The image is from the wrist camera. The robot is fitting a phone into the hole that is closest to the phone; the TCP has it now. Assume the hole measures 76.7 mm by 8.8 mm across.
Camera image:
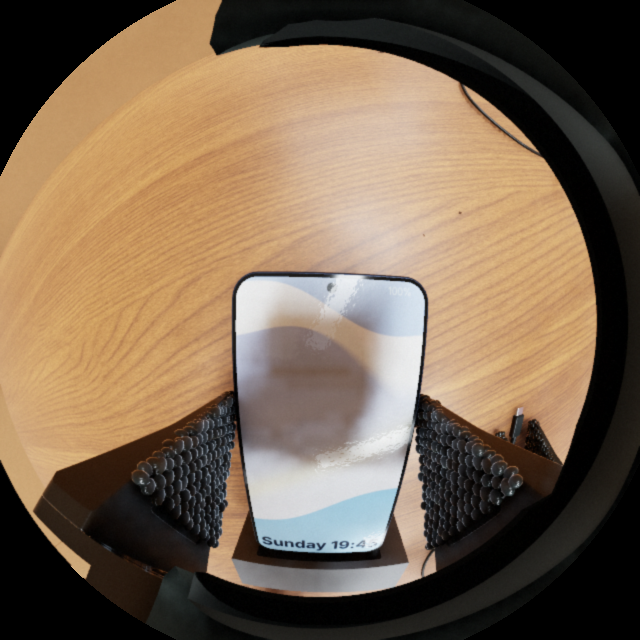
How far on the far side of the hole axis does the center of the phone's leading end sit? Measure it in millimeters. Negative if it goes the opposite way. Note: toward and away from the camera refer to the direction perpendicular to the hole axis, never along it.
3.4
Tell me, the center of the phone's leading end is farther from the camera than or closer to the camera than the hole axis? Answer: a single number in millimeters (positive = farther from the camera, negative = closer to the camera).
3.4
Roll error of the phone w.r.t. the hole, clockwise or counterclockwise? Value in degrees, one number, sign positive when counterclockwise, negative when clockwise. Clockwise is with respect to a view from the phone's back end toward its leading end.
0
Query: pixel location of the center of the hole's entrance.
[319, 556]
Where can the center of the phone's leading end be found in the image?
[319, 549]
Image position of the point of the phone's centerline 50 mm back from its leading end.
[322, 501]
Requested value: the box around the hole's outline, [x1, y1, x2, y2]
[256, 545, 381, 558]
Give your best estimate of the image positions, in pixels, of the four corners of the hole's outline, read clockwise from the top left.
[258, 545], [379, 548], [381, 558], [256, 555]
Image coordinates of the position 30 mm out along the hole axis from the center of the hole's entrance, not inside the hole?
[320, 531]
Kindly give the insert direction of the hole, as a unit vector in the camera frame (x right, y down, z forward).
[-0.03, 1.00, 0.06]
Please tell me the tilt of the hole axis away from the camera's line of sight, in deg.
30 degrees
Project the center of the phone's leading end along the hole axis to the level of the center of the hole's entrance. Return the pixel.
[319, 552]
